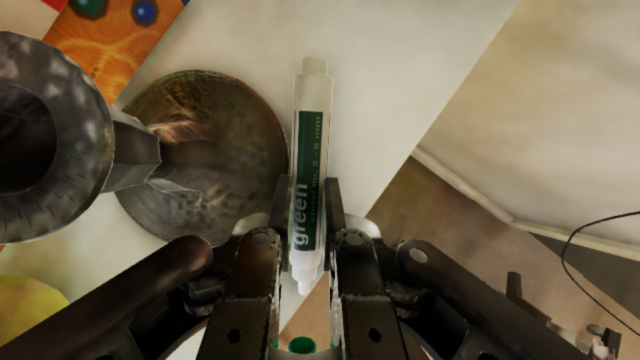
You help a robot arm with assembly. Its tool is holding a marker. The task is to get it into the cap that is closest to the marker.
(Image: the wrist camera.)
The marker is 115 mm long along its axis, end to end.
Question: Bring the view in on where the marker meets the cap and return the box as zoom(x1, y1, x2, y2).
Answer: zoom(240, 180, 420, 360)
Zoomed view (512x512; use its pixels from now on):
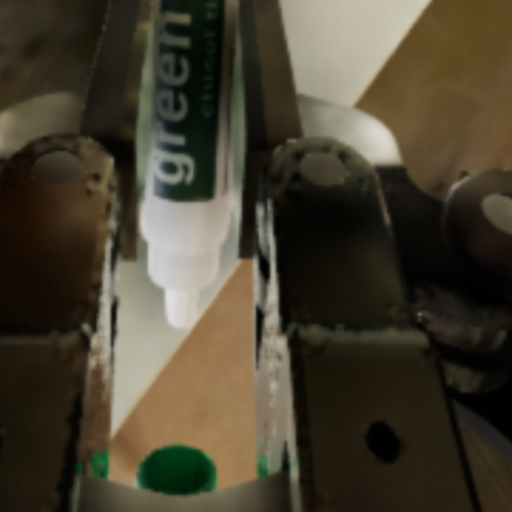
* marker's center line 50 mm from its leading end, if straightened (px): (189, 60)
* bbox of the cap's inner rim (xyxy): [142, 446, 211, 495]
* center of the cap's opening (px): (177, 470)
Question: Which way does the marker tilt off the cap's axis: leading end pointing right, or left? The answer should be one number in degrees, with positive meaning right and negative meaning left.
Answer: -1
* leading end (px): (180, 327)
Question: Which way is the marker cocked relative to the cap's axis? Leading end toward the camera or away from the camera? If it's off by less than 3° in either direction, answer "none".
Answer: away
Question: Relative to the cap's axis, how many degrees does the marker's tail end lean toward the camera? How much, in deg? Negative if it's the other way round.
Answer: 12
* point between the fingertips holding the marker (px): (193, 39)
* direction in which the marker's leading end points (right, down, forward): [-0.06, 0.97, 0.24]
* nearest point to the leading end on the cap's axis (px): (182, 327)
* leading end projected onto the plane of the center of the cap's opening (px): (175, 470)
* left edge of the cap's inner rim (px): (141, 470)
